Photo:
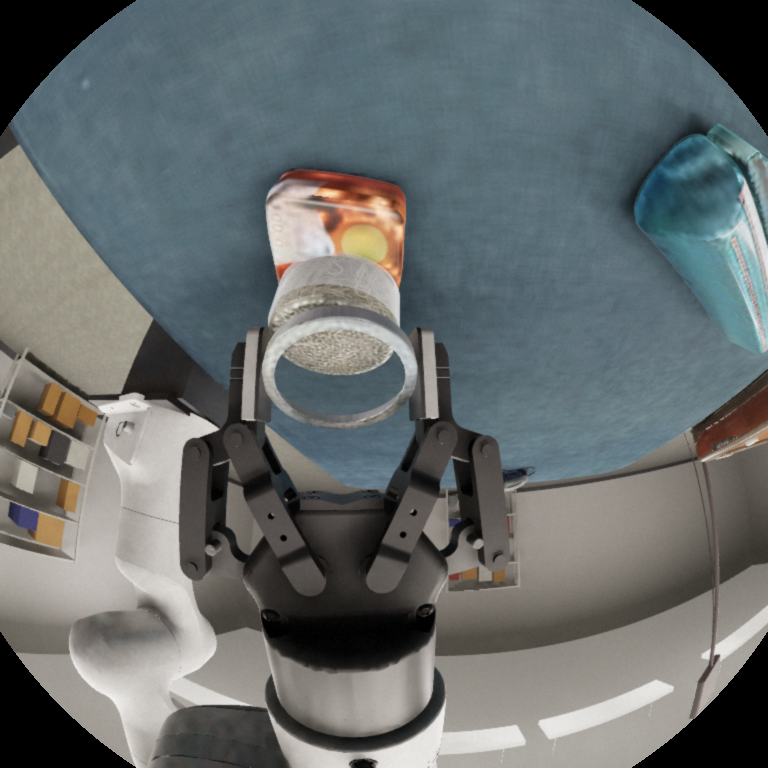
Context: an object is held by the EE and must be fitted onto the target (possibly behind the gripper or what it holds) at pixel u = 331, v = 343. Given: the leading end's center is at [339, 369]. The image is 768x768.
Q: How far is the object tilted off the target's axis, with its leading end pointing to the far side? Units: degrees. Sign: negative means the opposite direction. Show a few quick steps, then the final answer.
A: Leading end at [339, 369]
10 mm back along its center line: [339, 387]
If it were straight, that would be at [337, 391]
The difference has a component of 3.2 px to the near side
At about 1.17 px/mm, that's 3.2 / 1.17 = 2.7 mm
Its back end leans asin(2.7 / 10) = 16° that way, so its leading end points to the far side
Answer: 16

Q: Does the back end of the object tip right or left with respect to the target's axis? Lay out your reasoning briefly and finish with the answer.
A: Leading end at [339, 369]
10 mm back along its center line: [339, 387]
If it were straight, that would be at [337, 391]
The difference has a component of 1.8 px right
At about 2.54 px/mm, that's 1.8 / 2.54 = 0.7 mm
Its back end leans asin(0.7 / 10) = 4° that way, so its leading end points left
Answer: Right

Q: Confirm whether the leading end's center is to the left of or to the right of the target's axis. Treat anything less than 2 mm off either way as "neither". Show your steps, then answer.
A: Leading end at [339, 369], target at [331, 343]
Gap along the axis ≈ 12.5 mm
Pushed straight on, it lands at [342, 345]
Its miss has a component of 11.5 px right
Scale that way ≈ 2.31 px/mm
Offset = 11.5 / 2.31 = 5.0 mm
Answer: Right

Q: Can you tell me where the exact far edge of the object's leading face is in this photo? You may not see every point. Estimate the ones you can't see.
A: [334, 416]

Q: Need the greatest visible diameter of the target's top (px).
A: 128 px

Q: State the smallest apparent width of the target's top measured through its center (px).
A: 75 px

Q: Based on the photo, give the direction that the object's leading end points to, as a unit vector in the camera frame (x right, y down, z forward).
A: [-0.10, -0.72, 0.69]
